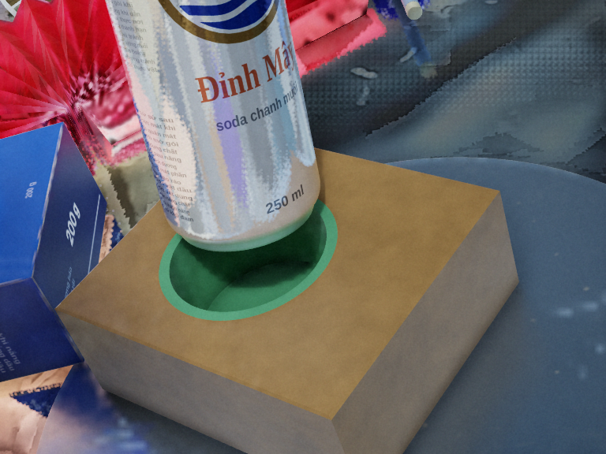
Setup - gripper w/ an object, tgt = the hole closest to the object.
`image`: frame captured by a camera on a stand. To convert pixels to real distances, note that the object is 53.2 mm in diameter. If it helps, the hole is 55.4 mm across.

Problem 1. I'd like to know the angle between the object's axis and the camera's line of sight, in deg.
61°

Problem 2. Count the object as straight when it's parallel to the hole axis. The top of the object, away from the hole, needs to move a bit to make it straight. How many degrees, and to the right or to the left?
8° to the left

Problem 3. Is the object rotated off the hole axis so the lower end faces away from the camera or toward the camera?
Toward

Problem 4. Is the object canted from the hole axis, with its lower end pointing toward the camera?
Yes

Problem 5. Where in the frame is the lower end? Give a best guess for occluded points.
[246, 215]

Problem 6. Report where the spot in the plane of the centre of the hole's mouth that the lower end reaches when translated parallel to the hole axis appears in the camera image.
[253, 231]

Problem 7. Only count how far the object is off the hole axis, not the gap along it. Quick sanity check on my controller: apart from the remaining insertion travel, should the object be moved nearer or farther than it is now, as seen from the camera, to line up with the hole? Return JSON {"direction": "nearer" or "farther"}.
{"direction": "nearer"}

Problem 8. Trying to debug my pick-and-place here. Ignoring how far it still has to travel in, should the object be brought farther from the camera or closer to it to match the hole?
Closer

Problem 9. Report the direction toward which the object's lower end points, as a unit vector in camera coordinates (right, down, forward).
[0.18, 0.85, 0.50]

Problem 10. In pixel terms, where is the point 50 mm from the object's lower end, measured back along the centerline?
[215, 81]

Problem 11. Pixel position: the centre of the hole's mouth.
[247, 250]

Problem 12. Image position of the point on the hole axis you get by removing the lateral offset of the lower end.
[240, 235]

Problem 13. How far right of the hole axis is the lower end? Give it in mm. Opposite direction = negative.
4.5

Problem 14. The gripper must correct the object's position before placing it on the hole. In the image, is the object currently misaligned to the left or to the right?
To the right

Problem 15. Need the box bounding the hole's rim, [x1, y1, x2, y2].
[169, 195, 326, 311]
